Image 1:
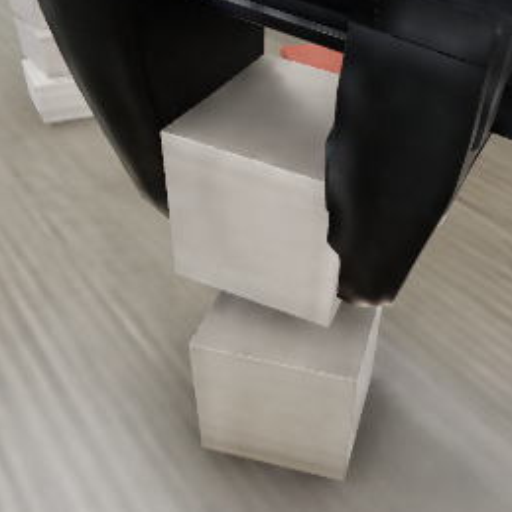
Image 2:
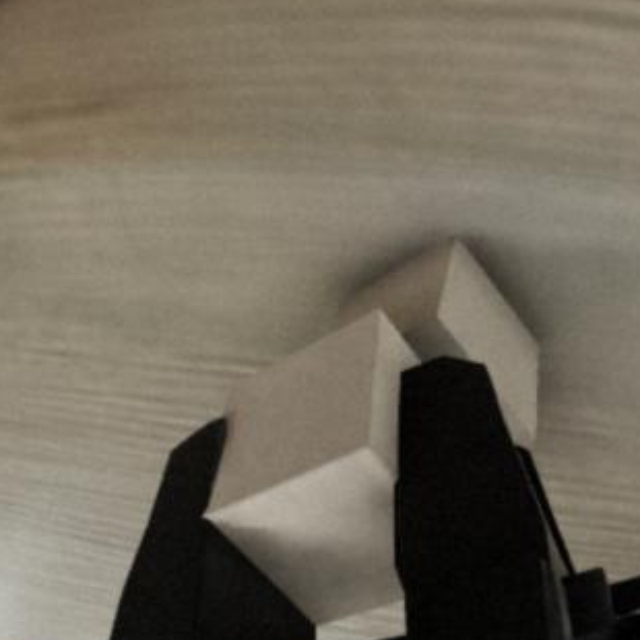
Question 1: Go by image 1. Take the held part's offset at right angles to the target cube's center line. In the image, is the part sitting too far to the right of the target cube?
No
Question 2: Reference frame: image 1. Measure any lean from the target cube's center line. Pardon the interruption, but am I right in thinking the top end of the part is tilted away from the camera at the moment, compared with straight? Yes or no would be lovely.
No
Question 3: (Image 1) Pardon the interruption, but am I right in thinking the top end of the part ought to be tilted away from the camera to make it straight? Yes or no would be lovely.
Yes
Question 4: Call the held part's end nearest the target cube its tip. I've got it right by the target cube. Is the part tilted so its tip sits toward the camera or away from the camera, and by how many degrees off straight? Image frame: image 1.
Tip away from the camera, 7°
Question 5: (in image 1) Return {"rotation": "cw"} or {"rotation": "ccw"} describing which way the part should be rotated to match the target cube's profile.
{"rotation": "ccw"}
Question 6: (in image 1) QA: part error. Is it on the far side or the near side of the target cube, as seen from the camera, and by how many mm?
Far side, 10.3 mm
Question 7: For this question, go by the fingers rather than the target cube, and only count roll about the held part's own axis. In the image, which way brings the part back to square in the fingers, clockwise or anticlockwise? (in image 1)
clockwise
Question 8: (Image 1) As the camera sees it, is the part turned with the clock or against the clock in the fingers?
against
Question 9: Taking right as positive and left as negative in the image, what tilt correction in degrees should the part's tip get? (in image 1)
3°
